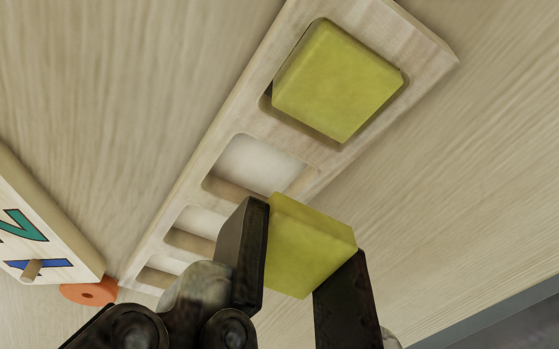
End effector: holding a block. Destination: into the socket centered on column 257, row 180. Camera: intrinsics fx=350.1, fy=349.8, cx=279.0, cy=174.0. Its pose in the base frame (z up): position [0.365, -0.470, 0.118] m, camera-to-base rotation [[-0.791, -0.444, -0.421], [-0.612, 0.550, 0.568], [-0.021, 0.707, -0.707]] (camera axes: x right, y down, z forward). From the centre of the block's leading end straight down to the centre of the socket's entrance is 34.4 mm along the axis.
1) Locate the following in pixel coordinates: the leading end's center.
(288, 237)
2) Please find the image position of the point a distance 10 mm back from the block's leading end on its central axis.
(290, 260)
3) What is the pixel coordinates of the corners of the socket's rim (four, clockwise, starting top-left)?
(238, 129), (322, 171), (273, 218), (197, 188)
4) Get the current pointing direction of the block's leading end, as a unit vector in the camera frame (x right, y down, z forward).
[-0.03, -0.59, 0.81]
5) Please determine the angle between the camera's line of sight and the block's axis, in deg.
47°
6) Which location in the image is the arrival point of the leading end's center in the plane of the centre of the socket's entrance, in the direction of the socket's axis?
(289, 168)
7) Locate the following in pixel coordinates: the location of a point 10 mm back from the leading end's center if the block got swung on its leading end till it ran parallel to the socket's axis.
(288, 263)
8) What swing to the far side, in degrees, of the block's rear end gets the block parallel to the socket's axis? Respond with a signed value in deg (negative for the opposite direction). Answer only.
9
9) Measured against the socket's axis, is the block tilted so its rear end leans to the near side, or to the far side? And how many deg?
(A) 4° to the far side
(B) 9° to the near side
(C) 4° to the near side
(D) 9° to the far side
B
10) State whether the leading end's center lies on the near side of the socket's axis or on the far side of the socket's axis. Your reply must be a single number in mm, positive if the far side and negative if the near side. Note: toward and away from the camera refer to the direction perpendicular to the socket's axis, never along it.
-8
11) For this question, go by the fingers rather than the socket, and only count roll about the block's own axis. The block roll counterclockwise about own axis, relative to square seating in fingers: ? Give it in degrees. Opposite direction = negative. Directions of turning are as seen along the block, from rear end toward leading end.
0
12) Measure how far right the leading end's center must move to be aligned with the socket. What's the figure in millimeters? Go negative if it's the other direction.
-13
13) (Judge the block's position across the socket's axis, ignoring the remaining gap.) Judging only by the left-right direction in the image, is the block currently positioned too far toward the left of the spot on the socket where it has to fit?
No
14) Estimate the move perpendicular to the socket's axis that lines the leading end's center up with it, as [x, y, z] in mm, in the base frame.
[6.0, 13.9, 0.0]
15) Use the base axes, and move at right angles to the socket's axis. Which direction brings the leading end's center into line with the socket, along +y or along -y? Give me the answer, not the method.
+y
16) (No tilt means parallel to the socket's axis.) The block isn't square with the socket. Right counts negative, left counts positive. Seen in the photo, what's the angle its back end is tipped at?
-3°
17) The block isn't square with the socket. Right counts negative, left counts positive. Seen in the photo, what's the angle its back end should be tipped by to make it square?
3°
